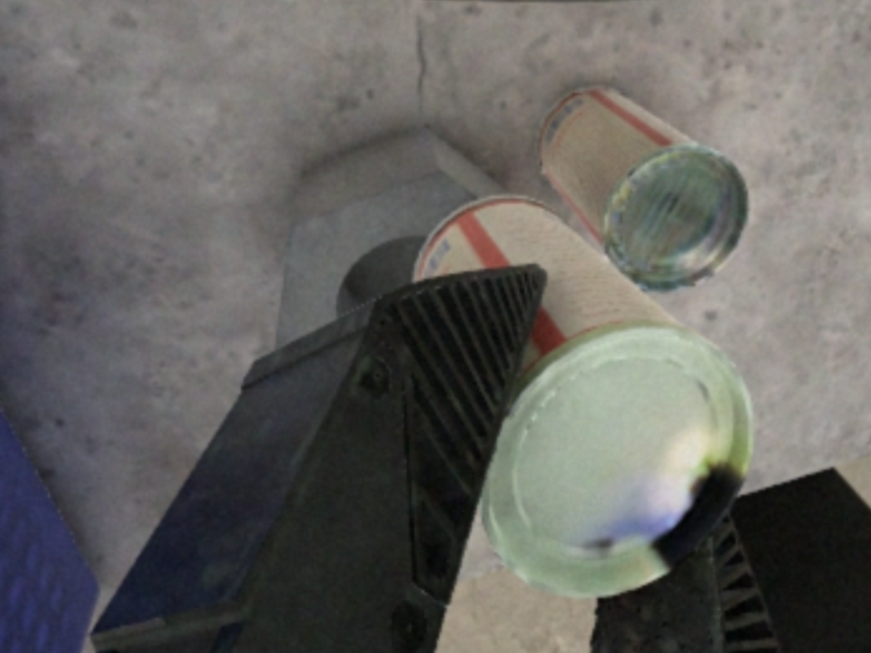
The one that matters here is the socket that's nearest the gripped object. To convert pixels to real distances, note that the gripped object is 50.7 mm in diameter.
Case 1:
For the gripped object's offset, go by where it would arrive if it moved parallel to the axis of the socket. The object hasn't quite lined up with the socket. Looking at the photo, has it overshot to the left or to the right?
It has overshot to the right.

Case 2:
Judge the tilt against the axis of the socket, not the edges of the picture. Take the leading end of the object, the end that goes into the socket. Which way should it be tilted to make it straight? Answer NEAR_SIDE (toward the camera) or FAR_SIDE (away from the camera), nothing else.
NEAR_SIDE

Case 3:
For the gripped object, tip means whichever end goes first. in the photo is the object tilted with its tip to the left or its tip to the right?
left

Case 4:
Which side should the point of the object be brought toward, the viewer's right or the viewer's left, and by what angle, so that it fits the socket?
The viewer's right, 4.0°

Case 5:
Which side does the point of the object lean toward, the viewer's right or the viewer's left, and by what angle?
The viewer's left, 4.0°

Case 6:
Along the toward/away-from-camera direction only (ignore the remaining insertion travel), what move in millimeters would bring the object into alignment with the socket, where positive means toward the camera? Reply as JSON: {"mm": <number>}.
{"mm": -24.9}

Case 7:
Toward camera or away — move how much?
24.9 mm away from the camera.
